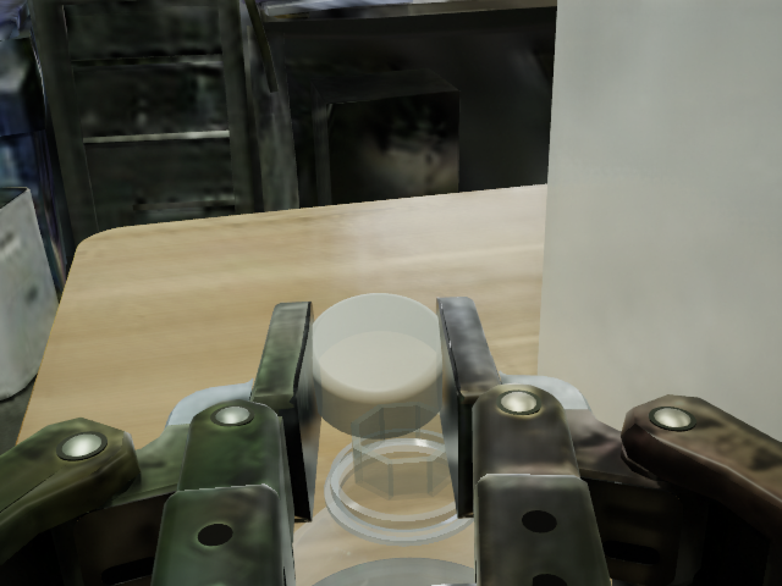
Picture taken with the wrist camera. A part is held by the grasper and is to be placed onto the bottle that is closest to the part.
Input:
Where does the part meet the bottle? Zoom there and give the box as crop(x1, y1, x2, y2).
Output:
crop(270, 270, 560, 560)
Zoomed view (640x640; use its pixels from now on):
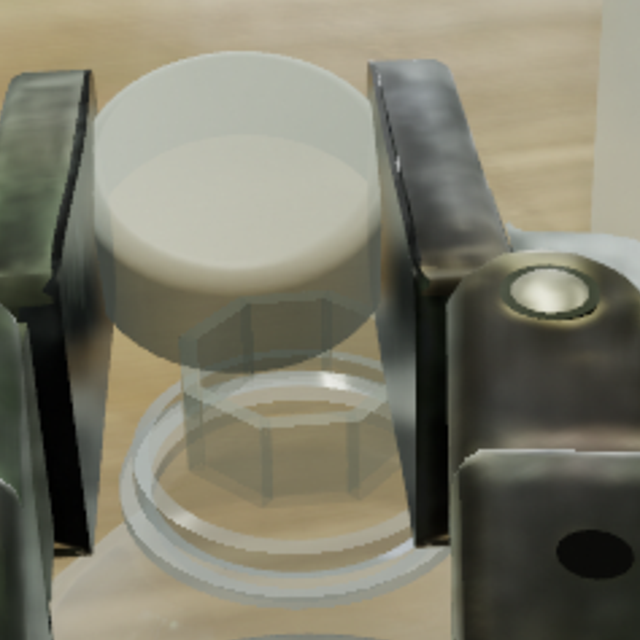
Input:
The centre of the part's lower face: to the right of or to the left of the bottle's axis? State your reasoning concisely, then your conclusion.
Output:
Bottom at [241, 247], bottle at [296, 355]
Gap along the axis ≈ 7.4 mm
Pushed straight on, it lands at [244, 322]
Its miss has a component of 51.8 px left
Scale that way ≈ 12.13 px/mm
Offset = 51.8 / 12.13 = 4.3 mm
Answer: left
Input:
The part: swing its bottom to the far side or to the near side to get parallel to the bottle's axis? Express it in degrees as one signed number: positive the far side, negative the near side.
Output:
-19
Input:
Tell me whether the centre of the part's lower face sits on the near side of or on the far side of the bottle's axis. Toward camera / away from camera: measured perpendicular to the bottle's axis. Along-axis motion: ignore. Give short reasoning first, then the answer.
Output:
Bottom at [241, 247], bottle at [296, 355]
Gap along the axis ≈ 7.4 mm
Pushed straight on, it lands at [244, 322]
Its miss has a component of 34.2 px to the far side
Scale that way ≈ 6.84 px/mm
Offset = 34.2 / 6.84 = 5.0 mm
Answer: far side
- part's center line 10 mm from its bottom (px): [236, 165]
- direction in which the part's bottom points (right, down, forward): [0.03, 0.72, 0.70]
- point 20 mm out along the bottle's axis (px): [291, 138]
